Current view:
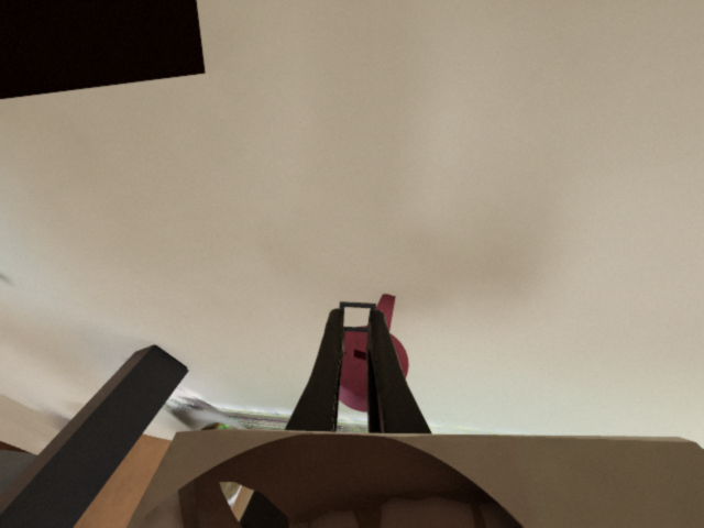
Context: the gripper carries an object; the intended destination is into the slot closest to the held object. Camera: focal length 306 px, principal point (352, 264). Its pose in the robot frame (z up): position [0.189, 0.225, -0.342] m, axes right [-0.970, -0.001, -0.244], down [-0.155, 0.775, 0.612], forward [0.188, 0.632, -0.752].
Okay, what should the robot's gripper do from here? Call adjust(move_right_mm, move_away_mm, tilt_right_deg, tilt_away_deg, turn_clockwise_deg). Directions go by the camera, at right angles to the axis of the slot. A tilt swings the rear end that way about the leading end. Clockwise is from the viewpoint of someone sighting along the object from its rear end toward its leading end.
adjust(7.9, 11.2, 0, 6, 17)

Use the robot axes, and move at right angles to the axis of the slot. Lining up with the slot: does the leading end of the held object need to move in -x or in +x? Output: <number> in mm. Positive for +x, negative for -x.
-6.6

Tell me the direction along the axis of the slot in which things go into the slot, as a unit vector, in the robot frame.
[0.06, 1.00, 0.00]

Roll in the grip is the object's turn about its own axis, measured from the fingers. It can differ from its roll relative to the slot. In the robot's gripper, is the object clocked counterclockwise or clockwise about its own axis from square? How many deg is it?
Clockwise, 1.1°

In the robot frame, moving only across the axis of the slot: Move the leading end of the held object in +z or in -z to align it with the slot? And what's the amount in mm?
-z, 12.0 mm

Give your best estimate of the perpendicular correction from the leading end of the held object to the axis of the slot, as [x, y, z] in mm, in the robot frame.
[-6.6, 0.4, -12.0]

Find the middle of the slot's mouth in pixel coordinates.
(368, 357)

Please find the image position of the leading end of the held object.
(355, 330)

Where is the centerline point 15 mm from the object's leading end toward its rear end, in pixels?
(357, 309)

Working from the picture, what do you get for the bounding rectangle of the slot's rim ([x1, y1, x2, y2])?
[351, 349, 385, 366]

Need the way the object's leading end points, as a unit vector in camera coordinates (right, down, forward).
[-0.05, 0.70, 0.71]

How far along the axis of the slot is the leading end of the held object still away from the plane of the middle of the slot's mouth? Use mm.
35.0 mm

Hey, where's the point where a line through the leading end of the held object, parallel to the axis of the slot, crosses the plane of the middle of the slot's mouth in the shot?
(350, 374)

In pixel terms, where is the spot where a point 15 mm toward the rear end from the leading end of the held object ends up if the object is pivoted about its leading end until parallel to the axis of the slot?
(357, 306)

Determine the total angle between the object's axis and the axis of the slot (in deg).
5.6°
